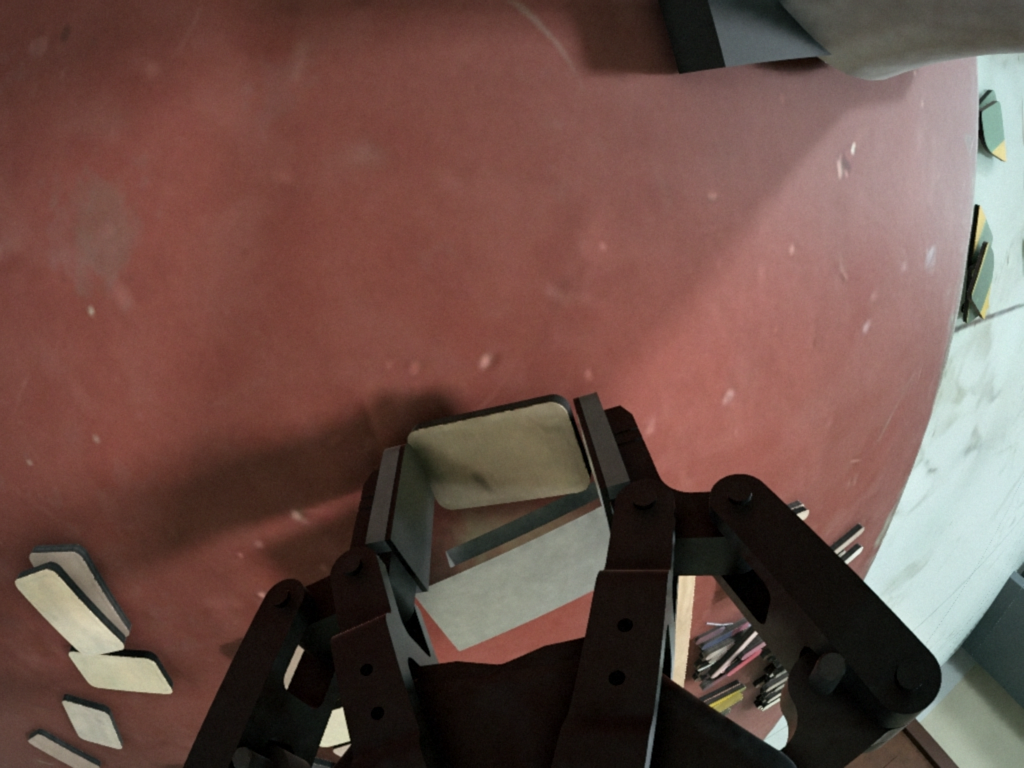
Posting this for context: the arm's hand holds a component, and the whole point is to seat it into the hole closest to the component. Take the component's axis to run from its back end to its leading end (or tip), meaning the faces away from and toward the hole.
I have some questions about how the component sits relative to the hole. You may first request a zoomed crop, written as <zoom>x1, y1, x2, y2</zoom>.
<zoom>350, 370, 640, 660</zoom>
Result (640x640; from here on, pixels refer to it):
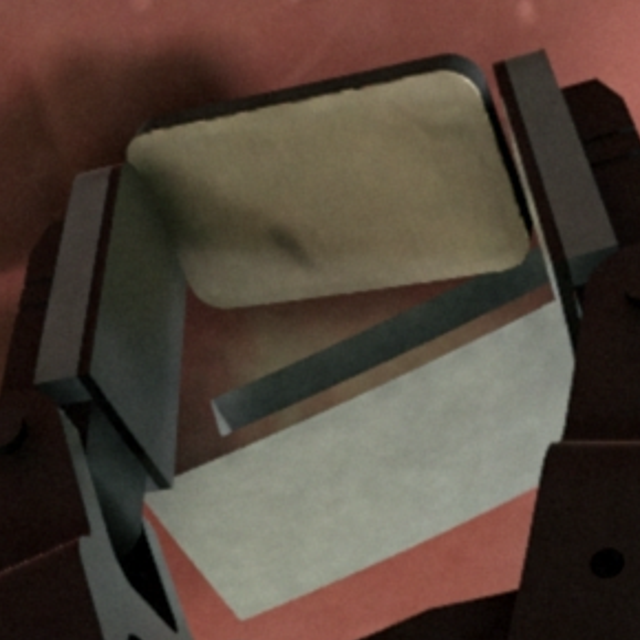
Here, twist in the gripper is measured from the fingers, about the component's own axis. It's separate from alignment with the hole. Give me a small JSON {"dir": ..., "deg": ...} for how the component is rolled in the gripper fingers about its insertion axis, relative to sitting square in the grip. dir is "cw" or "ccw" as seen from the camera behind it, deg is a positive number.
{"dir": "cw", "deg": 14.7}
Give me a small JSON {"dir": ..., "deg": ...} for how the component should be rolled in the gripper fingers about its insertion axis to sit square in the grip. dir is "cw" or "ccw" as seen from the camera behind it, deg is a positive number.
{"dir": "ccw", "deg": 14.7}
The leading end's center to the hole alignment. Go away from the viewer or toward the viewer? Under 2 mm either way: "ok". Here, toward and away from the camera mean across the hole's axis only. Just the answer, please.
Toward
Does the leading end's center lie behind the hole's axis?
Yes
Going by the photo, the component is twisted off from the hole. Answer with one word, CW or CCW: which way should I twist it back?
CCW
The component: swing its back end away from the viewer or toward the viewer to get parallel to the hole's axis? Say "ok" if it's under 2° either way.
Toward
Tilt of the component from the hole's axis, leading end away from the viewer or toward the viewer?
Toward
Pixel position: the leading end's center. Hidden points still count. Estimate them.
(364, 280)
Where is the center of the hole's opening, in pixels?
(390, 338)
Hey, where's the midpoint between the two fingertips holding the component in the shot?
(329, 188)
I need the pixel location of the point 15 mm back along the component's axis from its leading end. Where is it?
(324, 187)
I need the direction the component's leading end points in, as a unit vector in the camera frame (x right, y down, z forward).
[0.34, 0.88, 0.35]
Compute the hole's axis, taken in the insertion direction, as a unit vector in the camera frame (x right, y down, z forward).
[0.30, 0.82, 0.49]
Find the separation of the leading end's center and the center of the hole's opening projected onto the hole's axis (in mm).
4.8
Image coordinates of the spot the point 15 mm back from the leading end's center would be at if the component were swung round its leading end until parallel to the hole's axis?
(327, 197)
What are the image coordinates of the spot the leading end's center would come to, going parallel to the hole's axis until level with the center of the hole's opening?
(374, 304)
